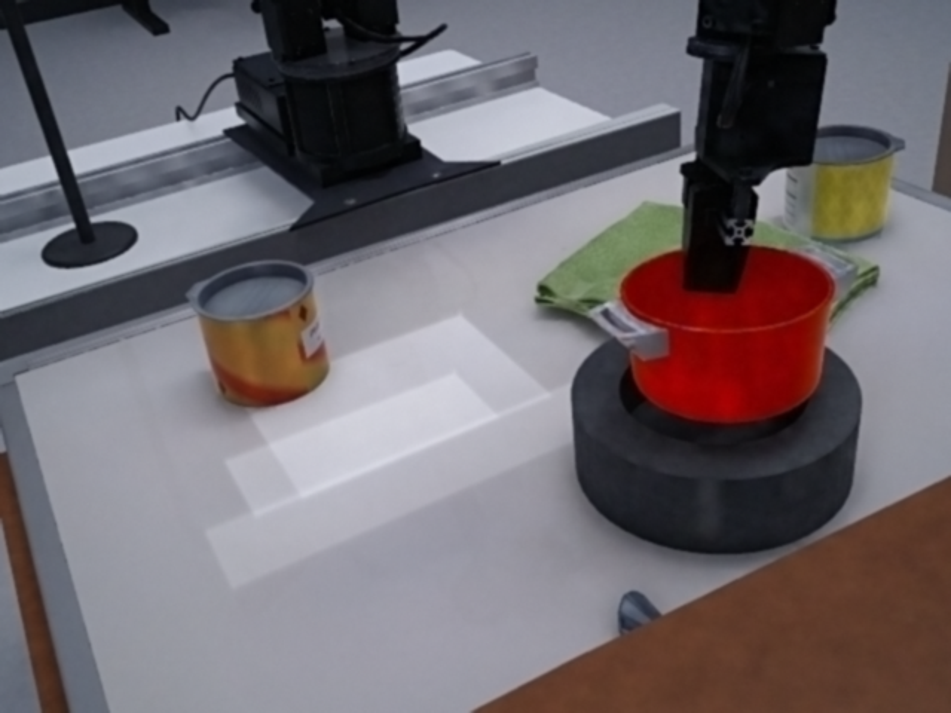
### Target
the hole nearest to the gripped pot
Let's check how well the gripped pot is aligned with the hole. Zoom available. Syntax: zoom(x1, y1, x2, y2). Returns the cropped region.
zoom(500, 210, 890, 600)
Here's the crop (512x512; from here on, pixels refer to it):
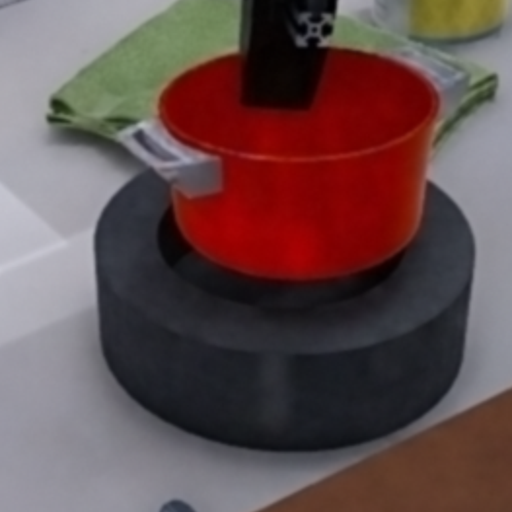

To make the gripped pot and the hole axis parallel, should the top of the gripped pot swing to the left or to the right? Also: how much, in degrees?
right, 1°

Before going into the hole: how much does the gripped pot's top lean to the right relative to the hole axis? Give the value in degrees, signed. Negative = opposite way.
-1

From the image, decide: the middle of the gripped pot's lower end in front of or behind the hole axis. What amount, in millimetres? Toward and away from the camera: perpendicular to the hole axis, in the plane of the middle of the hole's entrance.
in front, 9 mm

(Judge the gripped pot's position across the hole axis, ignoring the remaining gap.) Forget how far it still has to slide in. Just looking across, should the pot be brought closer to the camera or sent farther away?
farther away

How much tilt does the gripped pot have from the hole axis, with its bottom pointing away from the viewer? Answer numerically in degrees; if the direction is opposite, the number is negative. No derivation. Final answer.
-4

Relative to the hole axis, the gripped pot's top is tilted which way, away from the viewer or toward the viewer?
away

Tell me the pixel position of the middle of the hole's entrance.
(279, 233)

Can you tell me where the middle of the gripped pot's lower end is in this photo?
(295, 222)

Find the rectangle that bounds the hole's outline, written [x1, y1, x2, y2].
[156, 168, 405, 308]

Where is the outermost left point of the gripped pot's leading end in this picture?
(183, 221)

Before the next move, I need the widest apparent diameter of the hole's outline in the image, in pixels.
249 px

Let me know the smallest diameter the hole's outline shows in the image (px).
139 px

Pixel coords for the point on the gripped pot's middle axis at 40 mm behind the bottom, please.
(295, 117)

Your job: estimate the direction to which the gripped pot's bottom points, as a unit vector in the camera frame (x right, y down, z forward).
[0.11, 0.87, 0.48]

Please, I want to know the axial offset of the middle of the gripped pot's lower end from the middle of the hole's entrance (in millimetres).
11 mm

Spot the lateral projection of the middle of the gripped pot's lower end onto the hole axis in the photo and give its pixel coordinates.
(279, 207)

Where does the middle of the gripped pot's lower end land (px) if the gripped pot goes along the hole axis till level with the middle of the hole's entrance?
(294, 248)

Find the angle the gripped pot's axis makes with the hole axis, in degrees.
4°
